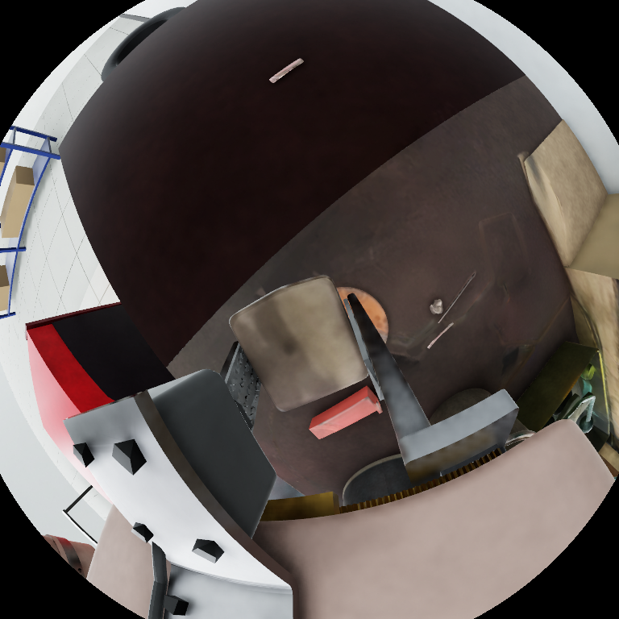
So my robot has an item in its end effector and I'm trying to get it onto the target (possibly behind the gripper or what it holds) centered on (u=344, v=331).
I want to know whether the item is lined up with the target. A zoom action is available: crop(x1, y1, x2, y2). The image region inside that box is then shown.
crop(180, 160, 420, 400)
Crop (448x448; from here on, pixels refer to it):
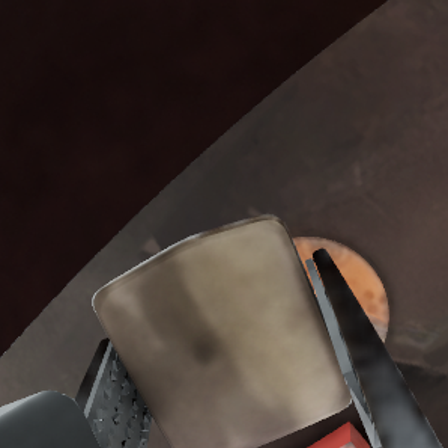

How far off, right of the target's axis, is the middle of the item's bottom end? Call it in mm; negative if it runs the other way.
-27.8

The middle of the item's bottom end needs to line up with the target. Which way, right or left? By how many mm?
27.8 mm right

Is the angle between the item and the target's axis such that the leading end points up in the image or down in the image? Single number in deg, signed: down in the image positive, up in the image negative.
0

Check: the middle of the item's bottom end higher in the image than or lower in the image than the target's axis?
Higher

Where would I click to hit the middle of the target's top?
(307,320)

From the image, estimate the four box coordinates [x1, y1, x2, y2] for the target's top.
[224, 237, 388, 395]

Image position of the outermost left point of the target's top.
(224,317)

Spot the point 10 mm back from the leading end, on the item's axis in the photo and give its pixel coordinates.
(221,349)

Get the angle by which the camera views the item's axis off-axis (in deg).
20

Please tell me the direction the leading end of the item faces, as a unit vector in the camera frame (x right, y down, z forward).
[0.11, -0.18, 0.98]

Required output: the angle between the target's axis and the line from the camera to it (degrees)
15

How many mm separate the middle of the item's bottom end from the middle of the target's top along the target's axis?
Unclear from this far: roughly 101 to 127 mm. A closer look would help.

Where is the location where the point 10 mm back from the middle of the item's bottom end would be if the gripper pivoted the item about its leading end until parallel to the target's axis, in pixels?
(221,349)

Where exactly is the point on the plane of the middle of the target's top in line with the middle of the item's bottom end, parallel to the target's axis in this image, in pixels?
(257,274)
